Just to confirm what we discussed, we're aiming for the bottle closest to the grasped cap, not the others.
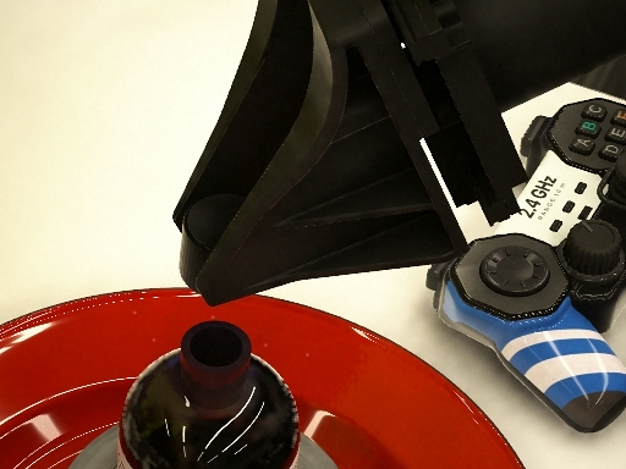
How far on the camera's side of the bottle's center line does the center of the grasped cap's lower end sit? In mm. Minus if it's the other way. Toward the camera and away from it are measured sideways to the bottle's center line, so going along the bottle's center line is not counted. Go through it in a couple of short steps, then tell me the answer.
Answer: Leading end at [222, 269], bottle at [216, 346]
Gap along the axis ≈ 26.0 mm
Pushed straight on, it lands at [218, 326]
Its miss has a component of 20.5 px away from the camera
Scale that way ≈ 2.38 px/mm
Offset = 20.5 / 2.38 = 8.6 mm
Final answer: -8.6
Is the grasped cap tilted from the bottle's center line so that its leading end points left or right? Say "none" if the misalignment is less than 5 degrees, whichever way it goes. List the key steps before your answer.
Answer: Leading end at [222, 269]
20 mm back along its center line: [226, 222]
If it were straight, that would be at [225, 222]
The difference has a component of 0.9 px right
At about 3.35 px/mm, that's 0.9 / 3.35 = 0.3 mm
Its top leans asin(0.3 / 20) = 1° that way, so its leading end points left
Final answer: none
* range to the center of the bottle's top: 68.7 cm
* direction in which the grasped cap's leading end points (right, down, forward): [-0.09, 0.71, 0.70]
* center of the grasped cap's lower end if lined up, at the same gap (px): [220, 289]
